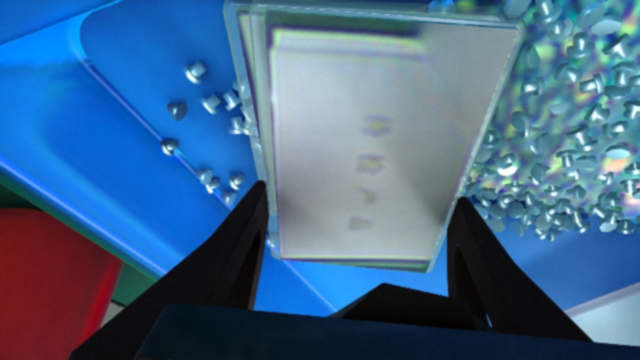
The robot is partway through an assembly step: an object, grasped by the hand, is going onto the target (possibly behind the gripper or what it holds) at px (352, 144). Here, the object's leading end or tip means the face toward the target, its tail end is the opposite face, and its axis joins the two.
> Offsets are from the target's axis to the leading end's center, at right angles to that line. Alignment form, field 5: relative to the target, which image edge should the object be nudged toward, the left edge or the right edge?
Left edge
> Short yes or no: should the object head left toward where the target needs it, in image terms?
Yes
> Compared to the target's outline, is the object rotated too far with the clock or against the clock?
with
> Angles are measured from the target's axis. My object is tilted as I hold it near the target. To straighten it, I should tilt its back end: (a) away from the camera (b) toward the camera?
a
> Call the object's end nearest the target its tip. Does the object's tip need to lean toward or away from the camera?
It needs to lean toward the camera.
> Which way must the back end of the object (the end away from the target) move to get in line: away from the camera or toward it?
Away from the camera
